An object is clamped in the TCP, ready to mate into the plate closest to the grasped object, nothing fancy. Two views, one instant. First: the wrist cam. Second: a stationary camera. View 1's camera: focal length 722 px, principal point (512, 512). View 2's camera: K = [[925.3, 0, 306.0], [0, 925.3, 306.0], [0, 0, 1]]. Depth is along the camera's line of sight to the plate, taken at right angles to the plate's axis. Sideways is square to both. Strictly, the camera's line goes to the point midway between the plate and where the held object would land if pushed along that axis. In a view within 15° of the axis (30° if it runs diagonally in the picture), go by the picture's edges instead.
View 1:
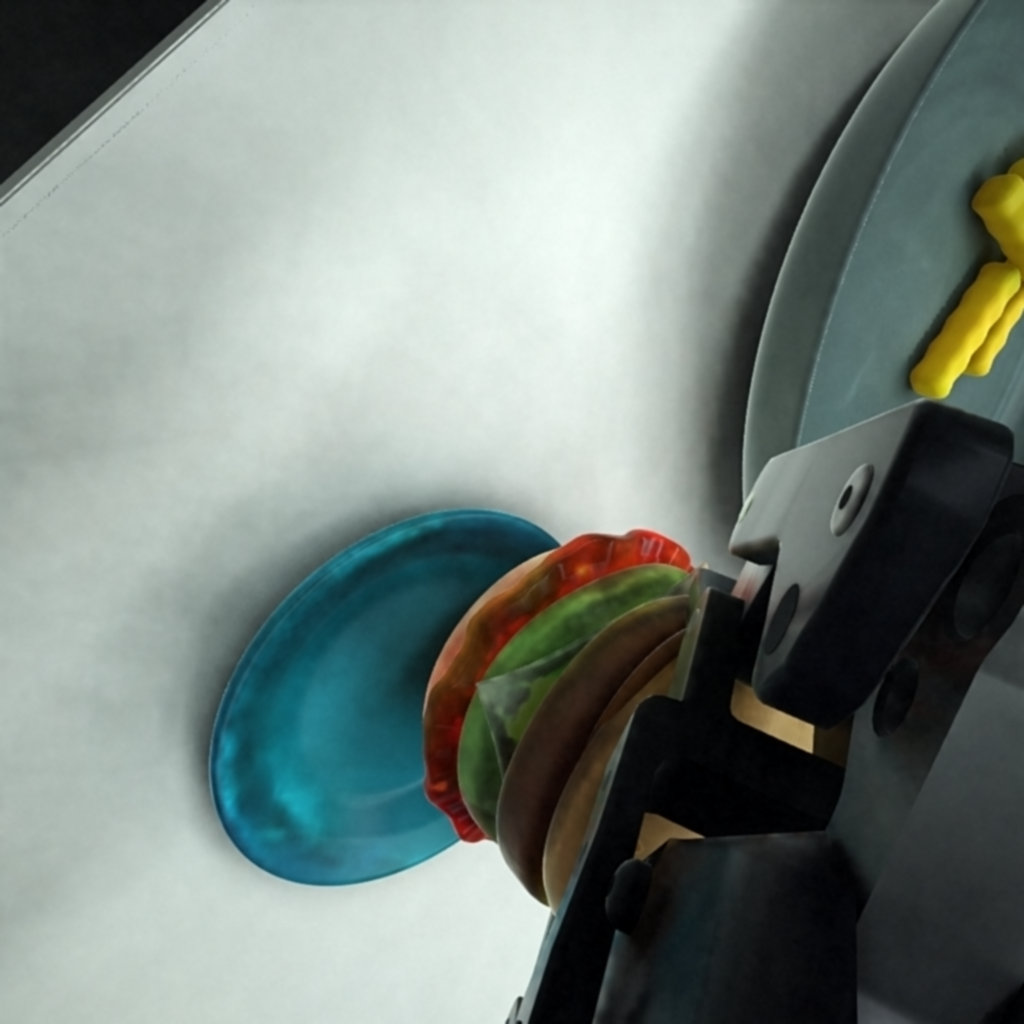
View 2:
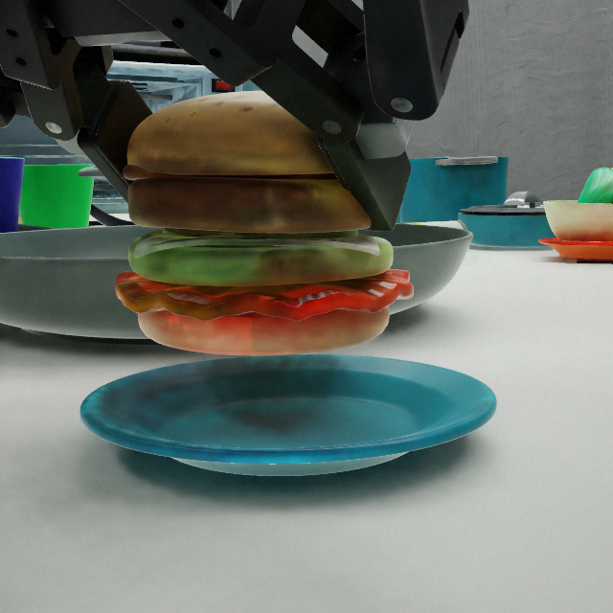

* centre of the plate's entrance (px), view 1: (432, 708)
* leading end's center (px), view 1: (537, 664)
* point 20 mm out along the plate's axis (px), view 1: (478, 759)
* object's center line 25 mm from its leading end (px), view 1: (607, 726)
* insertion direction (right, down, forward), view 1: [-0.58, -0.36, 0.73]
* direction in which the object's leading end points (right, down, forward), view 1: [-0.58, -0.38, 0.72]
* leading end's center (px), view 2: (262, 335)
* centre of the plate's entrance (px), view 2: (288, 391)
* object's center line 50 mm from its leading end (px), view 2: (262, 146)
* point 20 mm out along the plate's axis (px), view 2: (287, 310)
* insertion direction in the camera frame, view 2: [0.02, 0.99, 0.14]
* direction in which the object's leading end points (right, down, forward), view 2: [-0.01, 0.99, 0.15]
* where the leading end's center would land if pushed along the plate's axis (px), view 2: (263, 372)
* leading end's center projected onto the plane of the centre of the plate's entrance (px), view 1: (512, 643)
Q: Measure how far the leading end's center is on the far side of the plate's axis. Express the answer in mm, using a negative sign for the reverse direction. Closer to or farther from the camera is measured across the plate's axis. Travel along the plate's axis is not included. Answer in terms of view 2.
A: 24
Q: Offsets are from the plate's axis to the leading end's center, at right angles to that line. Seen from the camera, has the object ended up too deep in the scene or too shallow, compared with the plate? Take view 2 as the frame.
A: Too deep
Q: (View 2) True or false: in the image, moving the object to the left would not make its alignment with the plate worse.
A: False
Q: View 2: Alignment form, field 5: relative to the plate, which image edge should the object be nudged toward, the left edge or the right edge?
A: Right edge
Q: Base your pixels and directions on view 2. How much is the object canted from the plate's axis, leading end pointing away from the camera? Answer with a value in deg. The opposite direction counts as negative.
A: 0
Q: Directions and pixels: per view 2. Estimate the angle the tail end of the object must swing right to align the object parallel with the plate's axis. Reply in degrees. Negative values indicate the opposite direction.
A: -1
